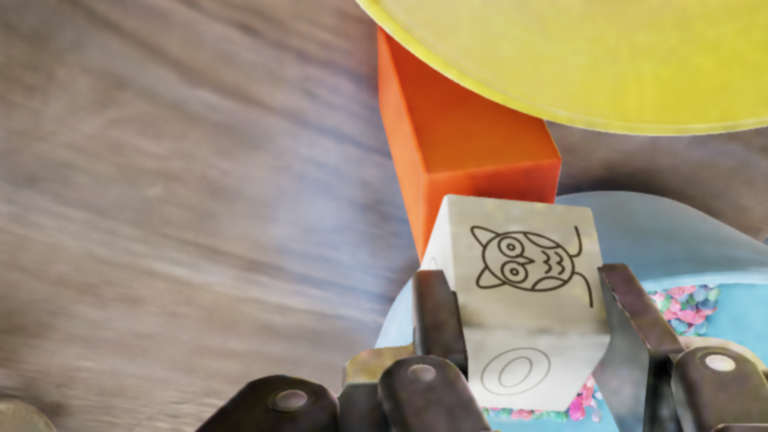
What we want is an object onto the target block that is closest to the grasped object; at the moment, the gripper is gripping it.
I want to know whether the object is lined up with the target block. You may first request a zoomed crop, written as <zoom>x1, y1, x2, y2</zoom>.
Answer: <zoom>340, 110, 650, 420</zoom>
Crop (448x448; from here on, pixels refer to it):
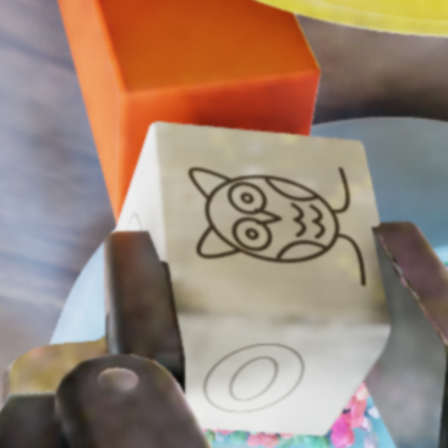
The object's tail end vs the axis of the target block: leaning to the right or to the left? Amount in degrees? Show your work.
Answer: Leading end at (229, 194)
20 mm back along its center line: (245, 314)
If it were straight, that would be at (268, 302)
The difference has a component of 26.4 px to the left
At about 7.6 px/mm, that's 26.4 / 7.6 = 3.5 mm
Its tail end leans asin(3.5 / 20) = 10° that way, so its leading end points to the right
=> 10° left
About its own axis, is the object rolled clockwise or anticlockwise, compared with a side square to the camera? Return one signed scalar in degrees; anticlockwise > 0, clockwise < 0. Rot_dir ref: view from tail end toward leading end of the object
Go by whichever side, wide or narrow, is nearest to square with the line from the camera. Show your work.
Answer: Across its leading end, its midline runs from (127, 185) to (329, 202)
Square to the camera, that would run from (126, 206) to (335, 181)
So it's rolled about 19° clockwise
=> -19
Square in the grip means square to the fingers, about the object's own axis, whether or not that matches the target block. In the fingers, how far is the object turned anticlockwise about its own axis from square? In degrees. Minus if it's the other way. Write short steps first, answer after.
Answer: Across its leading end, its midline runs from (127, 185) to (329, 202)
Square in the fingers, that would run from (125, 195) to (333, 192)
So it's rolled about 9° clockwise
=> -9
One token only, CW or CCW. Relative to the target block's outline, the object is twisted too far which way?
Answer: CW
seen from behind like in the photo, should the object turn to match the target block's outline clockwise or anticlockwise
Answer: anticlockwise
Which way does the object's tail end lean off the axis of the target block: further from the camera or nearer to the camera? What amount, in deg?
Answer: 4° further
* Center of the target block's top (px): (216, 156)
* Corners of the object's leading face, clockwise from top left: (150, 117), (364, 137), (298, 260), (107, 245)
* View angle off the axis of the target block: 47°
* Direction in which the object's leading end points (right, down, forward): [-0.02, -0.78, 0.63]
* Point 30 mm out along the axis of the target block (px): (273, 316)
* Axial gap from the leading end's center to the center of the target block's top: 7.1 mm
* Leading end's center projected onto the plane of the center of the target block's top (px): (217, 159)
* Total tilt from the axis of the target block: 11°
